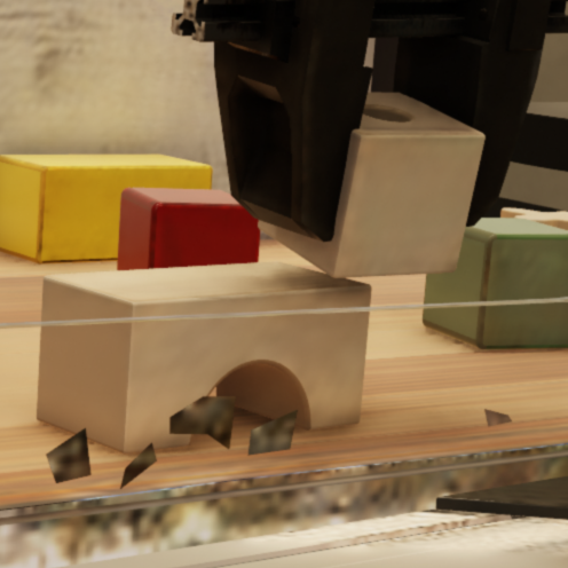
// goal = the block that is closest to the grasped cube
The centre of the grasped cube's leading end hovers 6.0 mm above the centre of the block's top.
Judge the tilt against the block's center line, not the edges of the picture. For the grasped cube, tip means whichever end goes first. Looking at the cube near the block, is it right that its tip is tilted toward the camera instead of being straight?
No
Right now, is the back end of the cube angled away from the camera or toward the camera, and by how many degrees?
Toward the camera, 10 degrees
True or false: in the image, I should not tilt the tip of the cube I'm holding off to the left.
True
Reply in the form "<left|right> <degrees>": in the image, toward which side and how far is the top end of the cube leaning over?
right 5
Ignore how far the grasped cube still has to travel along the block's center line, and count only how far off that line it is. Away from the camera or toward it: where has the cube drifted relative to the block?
Away from it
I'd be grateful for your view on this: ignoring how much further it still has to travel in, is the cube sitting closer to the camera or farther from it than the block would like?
farther
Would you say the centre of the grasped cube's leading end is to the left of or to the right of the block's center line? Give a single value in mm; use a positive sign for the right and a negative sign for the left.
28.0
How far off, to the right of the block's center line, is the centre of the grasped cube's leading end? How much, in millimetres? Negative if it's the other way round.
28.0
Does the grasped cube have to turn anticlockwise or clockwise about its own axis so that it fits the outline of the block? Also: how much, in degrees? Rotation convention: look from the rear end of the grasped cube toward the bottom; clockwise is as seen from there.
Anticlockwise, 8°
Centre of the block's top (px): x=211, y=279
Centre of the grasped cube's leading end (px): x=355, y=250
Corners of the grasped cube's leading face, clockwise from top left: x=254, y=228, x=376, y=224, x=458, y=273, x=332, y=279
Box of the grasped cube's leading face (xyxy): [254, 224, 458, 279]
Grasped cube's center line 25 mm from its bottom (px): x=378, y=131
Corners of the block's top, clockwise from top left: x=40, y=274, x=278, y=260, x=375, y=284, x=133, y=301
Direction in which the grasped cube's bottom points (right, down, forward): [-0.15, 0.92, 0.35]
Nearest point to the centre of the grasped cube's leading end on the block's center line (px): x=213, y=249
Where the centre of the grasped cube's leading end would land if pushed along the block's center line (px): x=353, y=280
